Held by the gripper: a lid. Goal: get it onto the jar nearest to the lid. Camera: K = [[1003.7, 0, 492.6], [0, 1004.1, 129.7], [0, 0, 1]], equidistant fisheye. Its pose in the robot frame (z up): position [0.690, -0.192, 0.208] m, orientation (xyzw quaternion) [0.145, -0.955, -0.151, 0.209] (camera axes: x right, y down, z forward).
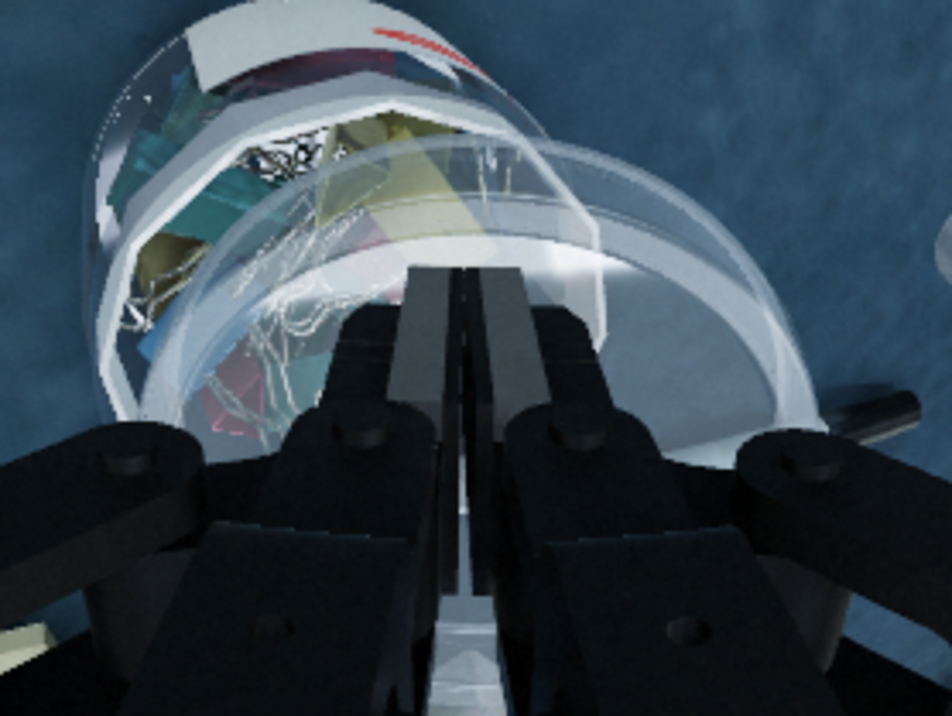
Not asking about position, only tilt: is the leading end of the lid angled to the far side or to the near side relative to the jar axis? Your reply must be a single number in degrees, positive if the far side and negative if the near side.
8

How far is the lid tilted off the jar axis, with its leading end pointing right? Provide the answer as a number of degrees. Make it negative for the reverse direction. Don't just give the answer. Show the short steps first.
Leading end at (478, 428)
10 mm back along its center line: (478, 468)
If it were straight, that would be at (501, 466)
The difference has a component of 21.4 px left
At about 6.62 px/mm, that's 21.4 / 6.62 = 3.2 mm
Its rear end leans asin(3.2 / 10) = 19° that way, so its leading end points right
Final answer: 19

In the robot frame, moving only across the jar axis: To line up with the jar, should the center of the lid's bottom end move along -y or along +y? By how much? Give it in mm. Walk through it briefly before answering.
Move right ≈ -10.4 mm, along [-0.75, -0.66, 0.00]
Move to the far side ≈ -5.4 mm, along [-0.66, 0.75, 0.00]
y: -10.4 × -0.66 + -5.4 × 0.75 = 2.8 mm
Final answer: 2.8 mm +y

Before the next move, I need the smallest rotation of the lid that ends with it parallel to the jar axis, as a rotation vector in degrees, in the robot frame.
[7, -19, 0]

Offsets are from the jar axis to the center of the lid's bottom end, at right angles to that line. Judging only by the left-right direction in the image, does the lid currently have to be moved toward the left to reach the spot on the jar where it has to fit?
Yes

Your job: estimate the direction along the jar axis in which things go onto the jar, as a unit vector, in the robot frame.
[0.00, 0.00, -1.00]

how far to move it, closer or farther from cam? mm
closer, 5.4 mm

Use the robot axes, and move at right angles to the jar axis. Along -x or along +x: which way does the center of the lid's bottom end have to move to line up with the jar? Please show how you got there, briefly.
Move right ≈ -10.4 mm, along [-0.75, -0.66, 0.00]
Move to the far side ≈ -5.4 mm, along [-0.66, 0.75, 0.00]
x: -10.4 × -0.75 + -5.4 × -0.66 = 11.4 mm
Final answer: +x

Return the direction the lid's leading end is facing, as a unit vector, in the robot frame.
[-0.33, -0.12, -0.94]

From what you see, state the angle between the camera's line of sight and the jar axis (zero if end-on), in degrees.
36

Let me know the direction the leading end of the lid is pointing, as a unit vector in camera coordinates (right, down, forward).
[-0.01, -0.36, 0.93]

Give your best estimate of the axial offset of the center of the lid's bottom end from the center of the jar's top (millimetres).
23.6

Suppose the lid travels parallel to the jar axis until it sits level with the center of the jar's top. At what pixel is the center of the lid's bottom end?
(432, 349)
